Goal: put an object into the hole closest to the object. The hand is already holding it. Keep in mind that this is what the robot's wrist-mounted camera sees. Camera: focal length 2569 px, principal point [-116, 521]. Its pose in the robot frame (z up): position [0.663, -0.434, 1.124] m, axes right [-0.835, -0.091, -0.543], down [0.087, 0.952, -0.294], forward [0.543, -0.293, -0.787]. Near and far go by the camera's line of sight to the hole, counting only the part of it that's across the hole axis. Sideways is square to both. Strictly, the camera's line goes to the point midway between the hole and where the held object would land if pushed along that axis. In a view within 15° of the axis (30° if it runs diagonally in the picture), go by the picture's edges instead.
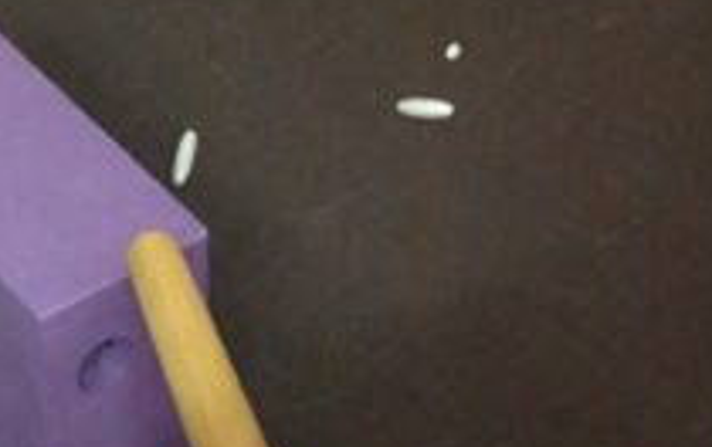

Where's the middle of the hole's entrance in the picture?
[105, 364]
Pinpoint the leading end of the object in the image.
[150, 249]
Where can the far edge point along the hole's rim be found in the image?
[119, 378]
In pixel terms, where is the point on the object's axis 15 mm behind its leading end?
[187, 343]
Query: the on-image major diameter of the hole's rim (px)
69 px
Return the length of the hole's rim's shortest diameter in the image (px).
39 px
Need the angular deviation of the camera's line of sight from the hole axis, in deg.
55°
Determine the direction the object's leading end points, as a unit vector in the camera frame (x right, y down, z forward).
[-0.14, -0.64, 0.76]
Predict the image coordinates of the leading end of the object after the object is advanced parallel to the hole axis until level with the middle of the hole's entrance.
[142, 241]
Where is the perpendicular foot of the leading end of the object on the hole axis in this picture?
[112, 372]
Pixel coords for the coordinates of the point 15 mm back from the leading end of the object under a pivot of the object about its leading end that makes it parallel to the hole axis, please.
[246, 342]
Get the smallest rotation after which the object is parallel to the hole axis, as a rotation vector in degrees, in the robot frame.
[-14, -13, 13]
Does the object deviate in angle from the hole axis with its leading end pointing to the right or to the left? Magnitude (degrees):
right, 15°
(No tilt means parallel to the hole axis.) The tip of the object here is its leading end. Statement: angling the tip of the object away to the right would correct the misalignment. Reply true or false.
false
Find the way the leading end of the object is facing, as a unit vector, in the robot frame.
[0.47, -0.82, -0.33]
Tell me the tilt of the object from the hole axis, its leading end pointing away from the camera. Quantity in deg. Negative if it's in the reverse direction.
19
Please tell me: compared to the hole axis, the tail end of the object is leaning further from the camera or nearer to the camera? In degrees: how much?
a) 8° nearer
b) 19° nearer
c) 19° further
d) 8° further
b
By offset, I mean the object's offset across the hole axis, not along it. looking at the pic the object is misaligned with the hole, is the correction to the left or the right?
to the left
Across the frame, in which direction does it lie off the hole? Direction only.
right
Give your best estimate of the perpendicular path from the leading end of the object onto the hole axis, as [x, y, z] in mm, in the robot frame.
[8.2, 8.0, -9.0]
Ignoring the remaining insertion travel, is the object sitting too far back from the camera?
No.
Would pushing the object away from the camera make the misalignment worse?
No
